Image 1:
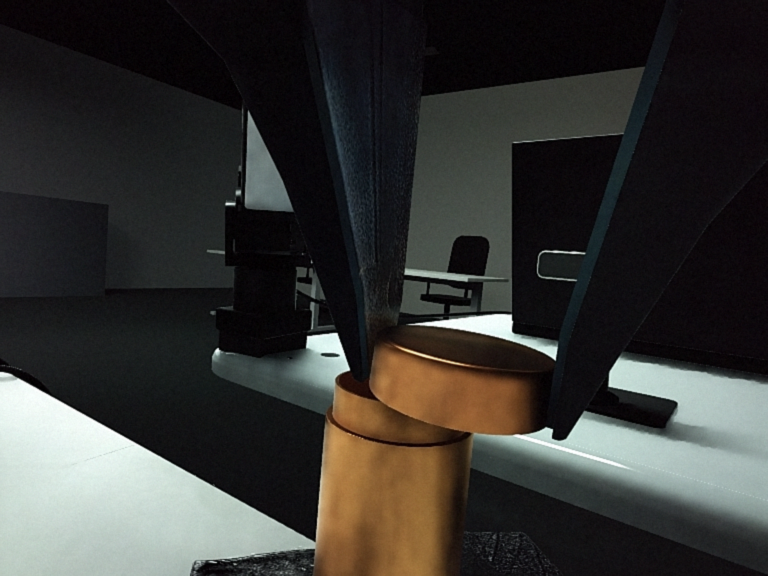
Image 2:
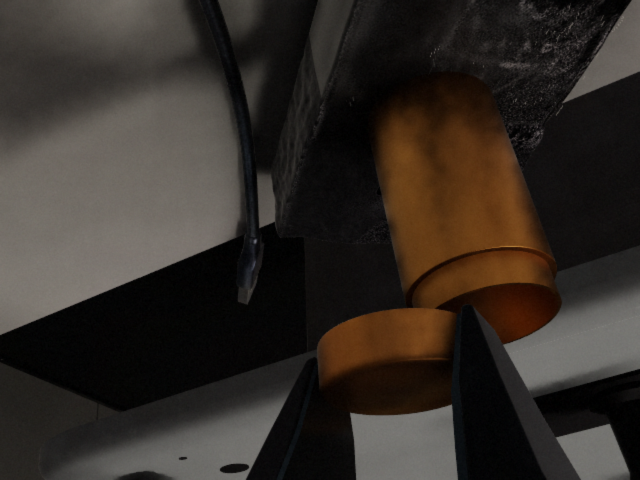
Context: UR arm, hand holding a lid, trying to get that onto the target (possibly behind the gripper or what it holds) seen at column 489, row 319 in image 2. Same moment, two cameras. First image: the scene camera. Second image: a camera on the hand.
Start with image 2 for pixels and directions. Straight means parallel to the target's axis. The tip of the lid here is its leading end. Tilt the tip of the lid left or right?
Left

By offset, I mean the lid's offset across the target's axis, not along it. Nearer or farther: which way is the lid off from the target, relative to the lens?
Nearer

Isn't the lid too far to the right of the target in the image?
No

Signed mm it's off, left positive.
19.9 mm
